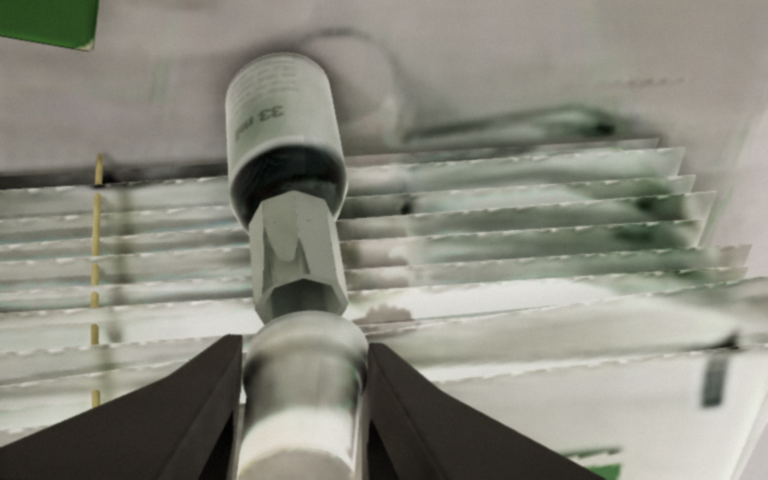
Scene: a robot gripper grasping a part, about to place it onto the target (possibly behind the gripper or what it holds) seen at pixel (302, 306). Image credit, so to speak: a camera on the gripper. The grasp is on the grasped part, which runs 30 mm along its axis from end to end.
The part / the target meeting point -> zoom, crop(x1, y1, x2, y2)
crop(160, 180, 460, 480)
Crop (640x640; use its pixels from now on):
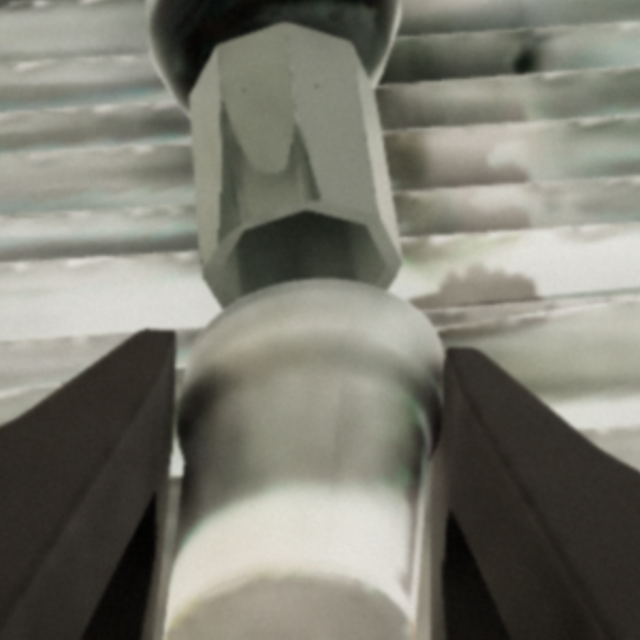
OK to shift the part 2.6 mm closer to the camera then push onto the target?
No. Tilt the part's rear end 9° right and 6° farther from the camera, pivoting on its leading end. Then make that move, and slide it straight on.
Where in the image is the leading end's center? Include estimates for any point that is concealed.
[315, 366]
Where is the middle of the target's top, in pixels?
[303, 270]
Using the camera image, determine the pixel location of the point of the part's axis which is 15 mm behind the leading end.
[303, 499]
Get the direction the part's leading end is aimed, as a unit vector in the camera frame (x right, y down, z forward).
[0.00, -0.60, 0.80]
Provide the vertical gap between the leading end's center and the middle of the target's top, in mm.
8.7
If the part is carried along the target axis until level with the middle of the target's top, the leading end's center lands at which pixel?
[305, 290]
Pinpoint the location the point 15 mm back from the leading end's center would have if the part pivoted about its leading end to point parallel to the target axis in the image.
[335, 510]
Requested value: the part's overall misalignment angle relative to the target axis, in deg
11
